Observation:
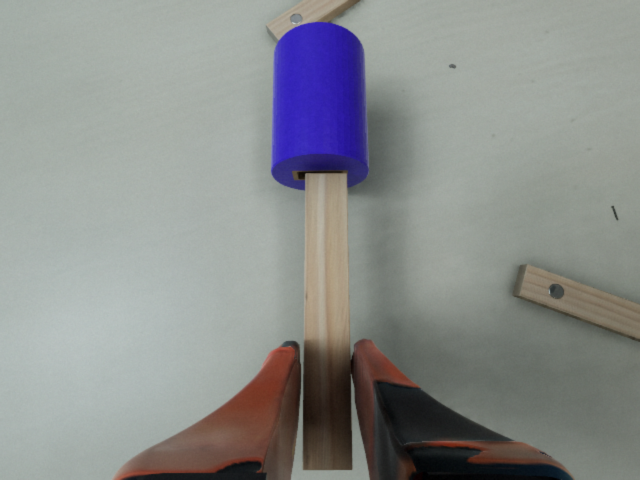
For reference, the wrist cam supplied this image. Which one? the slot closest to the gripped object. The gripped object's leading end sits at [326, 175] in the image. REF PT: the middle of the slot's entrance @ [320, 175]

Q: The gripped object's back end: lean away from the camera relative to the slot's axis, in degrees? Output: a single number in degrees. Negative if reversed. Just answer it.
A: -1

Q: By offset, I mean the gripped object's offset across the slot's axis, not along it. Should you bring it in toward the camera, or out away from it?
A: Out away from it

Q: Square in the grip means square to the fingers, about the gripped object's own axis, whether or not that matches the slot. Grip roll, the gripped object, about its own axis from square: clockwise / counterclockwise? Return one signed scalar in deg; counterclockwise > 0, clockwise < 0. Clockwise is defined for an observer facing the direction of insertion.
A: 1

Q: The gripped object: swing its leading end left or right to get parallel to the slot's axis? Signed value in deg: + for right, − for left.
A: 0
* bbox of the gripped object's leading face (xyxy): [305, 172, 347, 178]
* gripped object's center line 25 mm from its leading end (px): [326, 234]
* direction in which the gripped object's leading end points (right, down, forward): [0.00, -0.98, 0.19]
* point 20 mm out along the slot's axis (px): [320, 219]
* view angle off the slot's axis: 68°
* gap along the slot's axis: 3 mm
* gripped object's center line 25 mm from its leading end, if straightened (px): [326, 234]
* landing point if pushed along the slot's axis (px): [326, 169]
